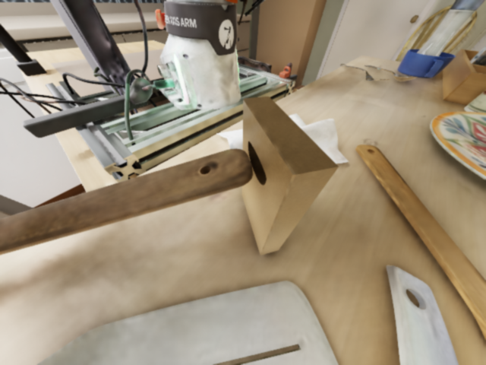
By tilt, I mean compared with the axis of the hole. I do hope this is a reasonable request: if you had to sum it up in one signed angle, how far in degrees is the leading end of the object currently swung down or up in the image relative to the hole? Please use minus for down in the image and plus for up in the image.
+7°
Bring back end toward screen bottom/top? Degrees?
Toward screen top, 7°
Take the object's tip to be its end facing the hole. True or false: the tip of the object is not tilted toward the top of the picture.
False
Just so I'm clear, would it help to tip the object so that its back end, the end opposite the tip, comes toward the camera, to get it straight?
Yes
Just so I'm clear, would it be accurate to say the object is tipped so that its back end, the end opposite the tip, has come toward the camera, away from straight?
No
